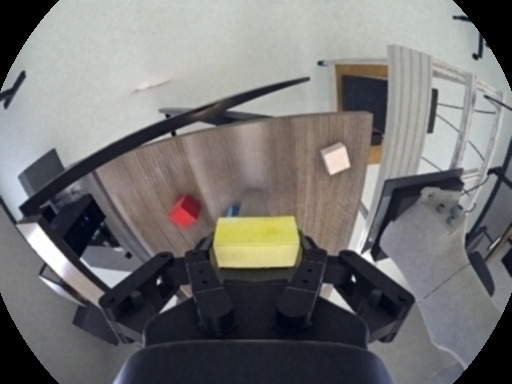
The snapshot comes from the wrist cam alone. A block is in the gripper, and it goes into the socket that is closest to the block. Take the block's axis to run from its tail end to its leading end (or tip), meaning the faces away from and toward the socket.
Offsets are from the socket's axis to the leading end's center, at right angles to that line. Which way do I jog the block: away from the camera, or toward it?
away
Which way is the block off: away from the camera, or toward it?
toward
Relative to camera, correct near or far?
Far
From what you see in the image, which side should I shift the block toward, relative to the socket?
The left
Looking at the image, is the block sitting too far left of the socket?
No
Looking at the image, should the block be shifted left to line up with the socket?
Yes
